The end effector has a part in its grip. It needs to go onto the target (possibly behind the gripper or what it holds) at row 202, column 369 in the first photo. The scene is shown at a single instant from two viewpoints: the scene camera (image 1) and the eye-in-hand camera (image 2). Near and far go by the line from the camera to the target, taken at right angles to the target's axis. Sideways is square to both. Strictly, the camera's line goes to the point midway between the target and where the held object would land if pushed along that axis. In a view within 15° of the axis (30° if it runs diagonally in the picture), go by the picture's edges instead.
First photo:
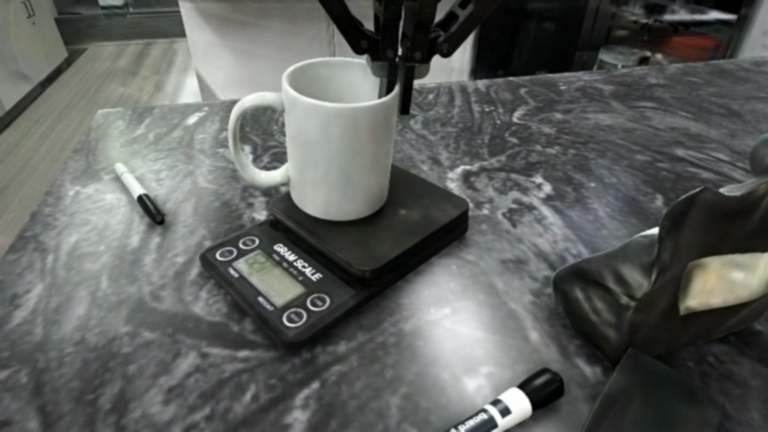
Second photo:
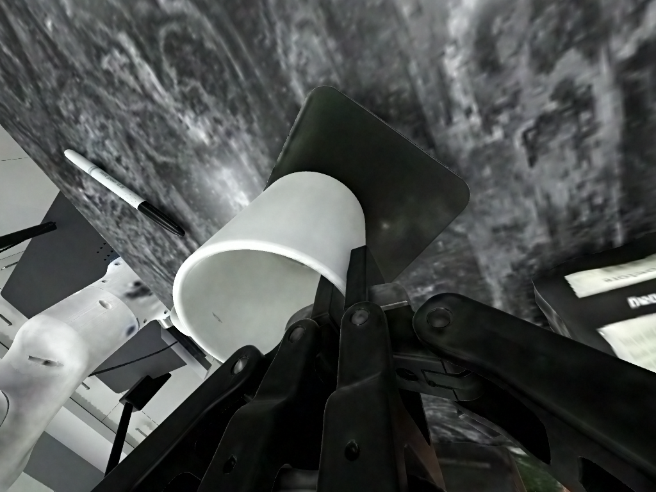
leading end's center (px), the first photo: [339, 190]
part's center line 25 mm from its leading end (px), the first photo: [340, 165]
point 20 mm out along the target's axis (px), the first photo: [369, 181]
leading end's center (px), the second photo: [311, 224]
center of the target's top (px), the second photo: [346, 214]
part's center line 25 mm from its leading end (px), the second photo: [303, 241]
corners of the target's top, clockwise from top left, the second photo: [315, 73], [483, 192], [366, 308], [244, 230]
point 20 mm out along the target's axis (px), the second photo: [341, 224]
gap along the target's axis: 11 mm
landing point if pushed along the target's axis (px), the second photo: [315, 219]
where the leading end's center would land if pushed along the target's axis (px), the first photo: [340, 202]
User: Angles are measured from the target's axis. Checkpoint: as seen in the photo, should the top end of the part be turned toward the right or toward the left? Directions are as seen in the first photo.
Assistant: left
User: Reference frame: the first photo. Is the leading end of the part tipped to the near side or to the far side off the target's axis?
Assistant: far side
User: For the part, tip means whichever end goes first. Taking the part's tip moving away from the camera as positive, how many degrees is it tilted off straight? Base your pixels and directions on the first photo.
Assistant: 5°
